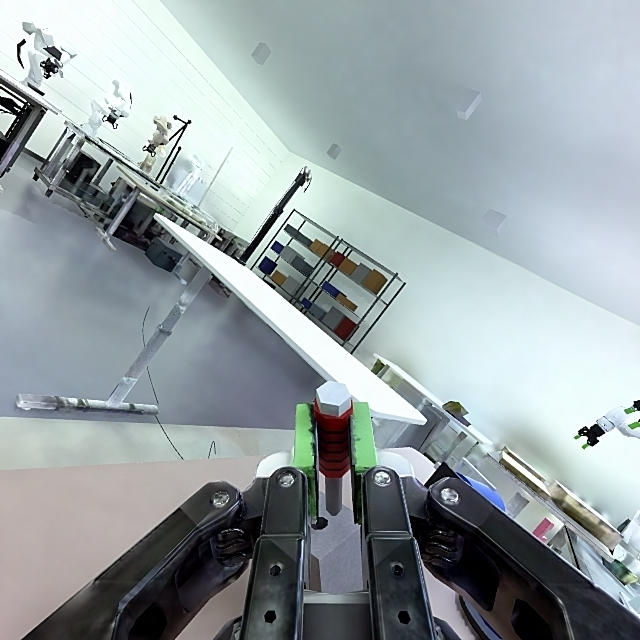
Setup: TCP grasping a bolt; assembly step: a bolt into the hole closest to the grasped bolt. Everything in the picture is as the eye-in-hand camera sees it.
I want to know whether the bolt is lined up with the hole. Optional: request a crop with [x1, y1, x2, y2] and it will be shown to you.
[260, 420, 400, 560]
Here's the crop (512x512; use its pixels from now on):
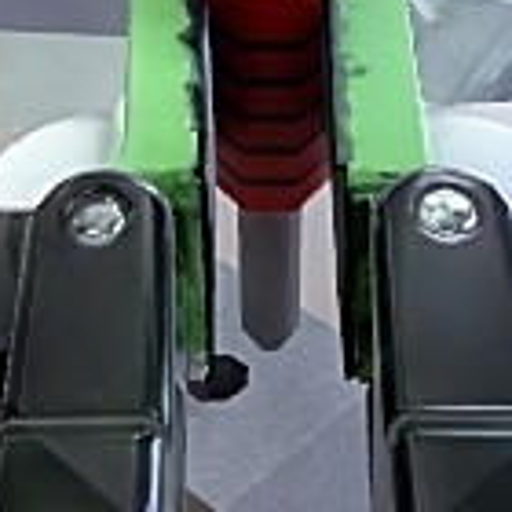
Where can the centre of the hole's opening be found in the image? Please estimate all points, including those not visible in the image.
(215, 377)
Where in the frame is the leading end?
(269, 334)
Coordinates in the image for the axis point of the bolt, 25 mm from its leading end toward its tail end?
(269, 231)
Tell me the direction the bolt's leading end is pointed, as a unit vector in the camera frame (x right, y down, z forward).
[0.02, 0.82, 0.57]
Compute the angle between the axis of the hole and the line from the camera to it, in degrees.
52
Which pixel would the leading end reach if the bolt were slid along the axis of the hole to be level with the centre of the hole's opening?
(273, 383)
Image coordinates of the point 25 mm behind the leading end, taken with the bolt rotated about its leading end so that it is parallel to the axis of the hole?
(257, 169)
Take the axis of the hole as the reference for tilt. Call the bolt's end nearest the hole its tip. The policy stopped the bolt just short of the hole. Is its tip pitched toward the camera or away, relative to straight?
Its tip is pitched away from the camera.
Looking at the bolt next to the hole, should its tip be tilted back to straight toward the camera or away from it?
Its tip should be tilted back toward the camera.
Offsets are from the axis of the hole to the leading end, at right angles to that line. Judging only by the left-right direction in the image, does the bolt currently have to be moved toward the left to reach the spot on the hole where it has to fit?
Yes
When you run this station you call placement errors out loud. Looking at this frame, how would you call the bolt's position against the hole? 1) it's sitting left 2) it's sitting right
2
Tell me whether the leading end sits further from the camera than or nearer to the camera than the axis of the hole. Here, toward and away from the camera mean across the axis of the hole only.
Nearer
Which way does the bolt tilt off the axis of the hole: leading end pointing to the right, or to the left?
Left
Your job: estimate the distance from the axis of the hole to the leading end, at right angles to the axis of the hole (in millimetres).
8
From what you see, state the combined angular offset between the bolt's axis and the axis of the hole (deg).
25
